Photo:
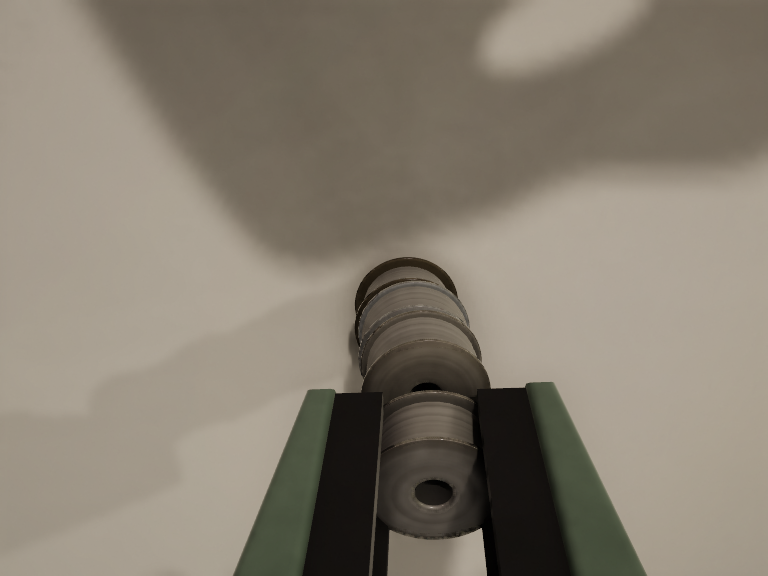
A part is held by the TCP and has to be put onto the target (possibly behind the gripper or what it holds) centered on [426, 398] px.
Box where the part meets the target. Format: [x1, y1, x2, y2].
[290, 280, 540, 530]
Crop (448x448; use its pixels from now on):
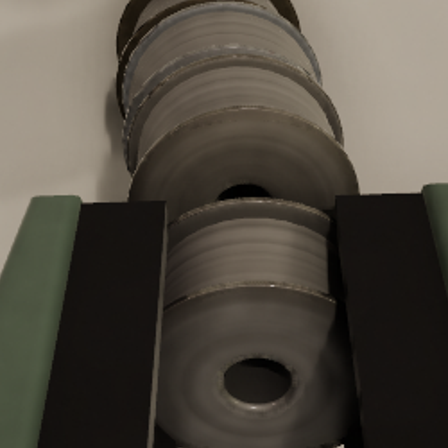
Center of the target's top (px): (244, 213)
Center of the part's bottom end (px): (254, 284)
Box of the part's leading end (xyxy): [134, 192, 375, 367]
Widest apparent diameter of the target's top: 234 px
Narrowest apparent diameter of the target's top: 193 px
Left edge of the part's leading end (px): (135, 293)
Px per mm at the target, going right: 10.7
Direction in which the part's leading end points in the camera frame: [0.03, -0.54, 0.84]
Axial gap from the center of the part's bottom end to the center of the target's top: 0.57 cm
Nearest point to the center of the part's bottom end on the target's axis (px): (250, 249)
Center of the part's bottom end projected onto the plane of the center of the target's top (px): (248, 246)
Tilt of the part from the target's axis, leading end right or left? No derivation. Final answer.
Right
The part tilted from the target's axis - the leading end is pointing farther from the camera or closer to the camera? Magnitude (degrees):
6° closer
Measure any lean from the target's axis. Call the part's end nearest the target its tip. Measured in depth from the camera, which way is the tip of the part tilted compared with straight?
Toward the camera
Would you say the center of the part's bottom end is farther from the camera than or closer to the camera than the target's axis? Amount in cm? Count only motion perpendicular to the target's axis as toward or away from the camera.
0.39 cm farther
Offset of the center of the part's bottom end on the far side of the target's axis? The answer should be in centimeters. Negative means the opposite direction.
0.39
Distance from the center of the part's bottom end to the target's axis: 0.39 cm
